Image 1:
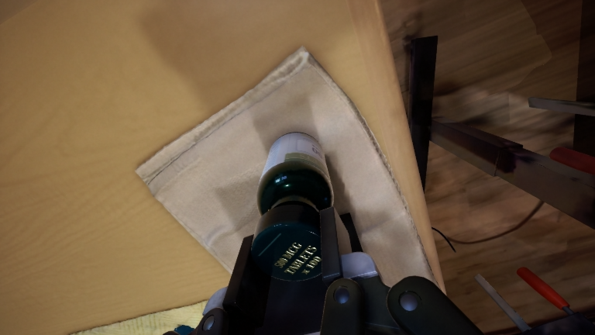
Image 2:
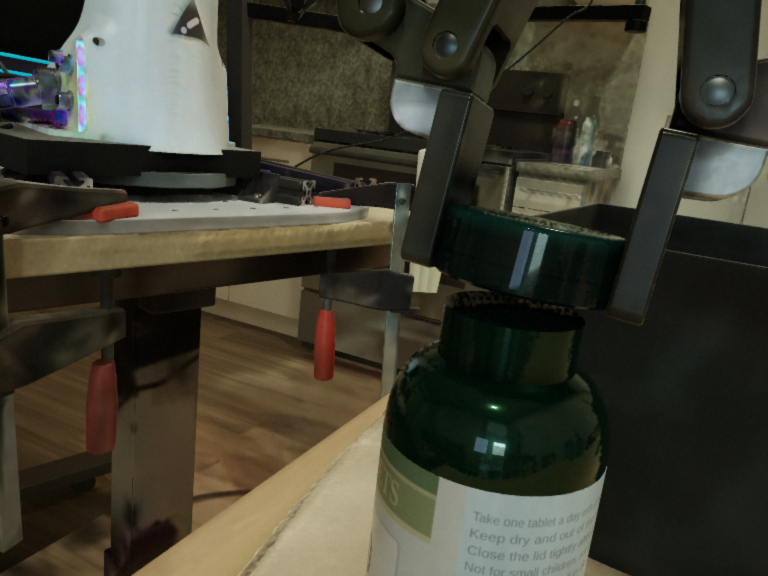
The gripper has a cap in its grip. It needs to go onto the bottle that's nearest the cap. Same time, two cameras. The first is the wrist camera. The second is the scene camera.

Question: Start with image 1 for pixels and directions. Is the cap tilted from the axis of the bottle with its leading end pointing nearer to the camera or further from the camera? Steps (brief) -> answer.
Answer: If it were straight, the cap would be seen about 40° from end-on
It's seen about 46° from end-on
Its tail end leans 46 - 40 = 6° further from the camera, so its leading end points nearer to the camera
So: Nearer
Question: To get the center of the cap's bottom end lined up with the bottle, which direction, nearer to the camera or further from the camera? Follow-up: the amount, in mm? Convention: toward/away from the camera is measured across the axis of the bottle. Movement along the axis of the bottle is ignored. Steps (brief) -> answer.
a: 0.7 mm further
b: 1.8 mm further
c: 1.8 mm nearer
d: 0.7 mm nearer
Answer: Image 1: leading end at (293, 234), bottle at (293, 224)
Image 2: leading end at (522, 284), bottle at (513, 309)
Let g be the gap along the axis, d the offset away from image 1's camera, and s the offset to the right in image 1
s ≈ 0.0 mm
In image 1 it looks 4.7 mm out along the axis: 0.61 g + 0.79 d = 4.7
In image 2 it looks 5.6 mm out along the axis: 0.97 g + 0.19 d + 0.15 s = 5.6
Solving: g = 5.4 mm, d = 1.8 mm
So: c
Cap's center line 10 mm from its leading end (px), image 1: (292, 249)
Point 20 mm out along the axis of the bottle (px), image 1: (292, 252)
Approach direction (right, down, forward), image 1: [0.01, -0.40, 0.92]
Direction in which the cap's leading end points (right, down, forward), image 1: [0.02, -0.49, 0.87]
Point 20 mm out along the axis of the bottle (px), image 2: (528, 218)
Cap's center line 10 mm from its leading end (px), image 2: (533, 239)
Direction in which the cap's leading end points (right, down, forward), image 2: [-0.19, 0.96, 0.18]
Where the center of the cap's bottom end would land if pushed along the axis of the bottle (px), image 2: (518, 308)
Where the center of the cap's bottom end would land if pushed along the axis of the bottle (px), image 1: (293, 227)
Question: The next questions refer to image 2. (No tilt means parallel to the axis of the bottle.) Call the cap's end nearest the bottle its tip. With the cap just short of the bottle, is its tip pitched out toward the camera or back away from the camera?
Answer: Out toward the camera
